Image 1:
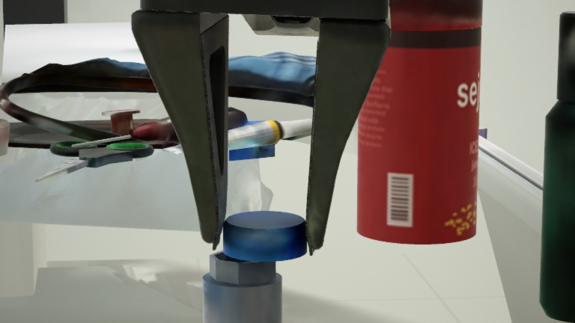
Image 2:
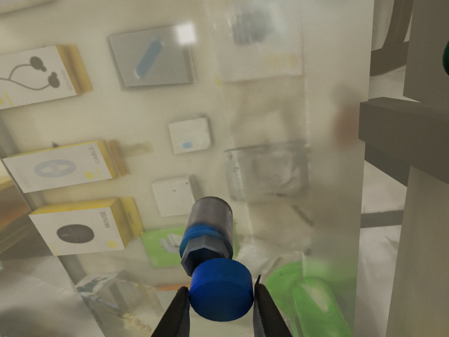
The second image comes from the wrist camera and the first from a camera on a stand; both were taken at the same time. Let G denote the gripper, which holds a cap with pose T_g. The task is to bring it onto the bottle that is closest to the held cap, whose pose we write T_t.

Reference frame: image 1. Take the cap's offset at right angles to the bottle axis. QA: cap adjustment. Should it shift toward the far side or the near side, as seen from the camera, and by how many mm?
Far side, 6.7 mm
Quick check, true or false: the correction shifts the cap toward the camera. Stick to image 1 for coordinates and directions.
False
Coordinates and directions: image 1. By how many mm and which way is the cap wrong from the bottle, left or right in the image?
7.0 mm right
